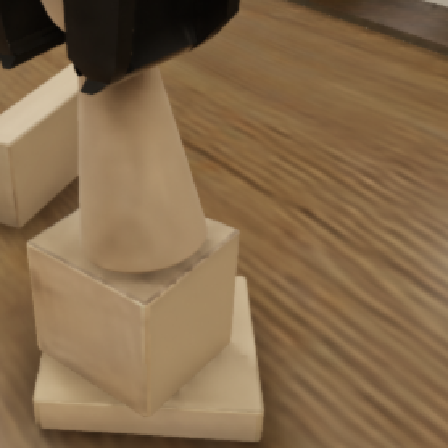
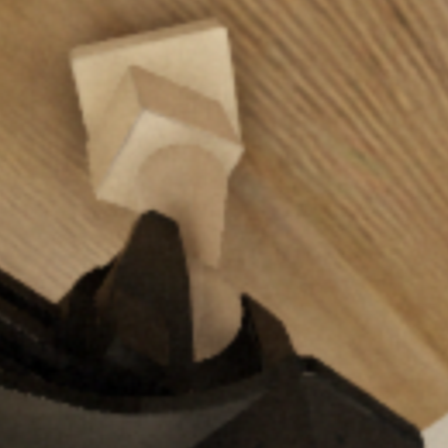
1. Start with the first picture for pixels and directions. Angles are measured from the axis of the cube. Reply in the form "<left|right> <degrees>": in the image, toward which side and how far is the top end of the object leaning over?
left 6
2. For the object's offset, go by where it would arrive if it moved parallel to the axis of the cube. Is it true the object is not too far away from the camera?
Yes
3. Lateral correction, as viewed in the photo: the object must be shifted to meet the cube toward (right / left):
Left
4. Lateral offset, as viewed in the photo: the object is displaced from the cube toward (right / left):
Right
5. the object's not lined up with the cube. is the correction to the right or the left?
to the left
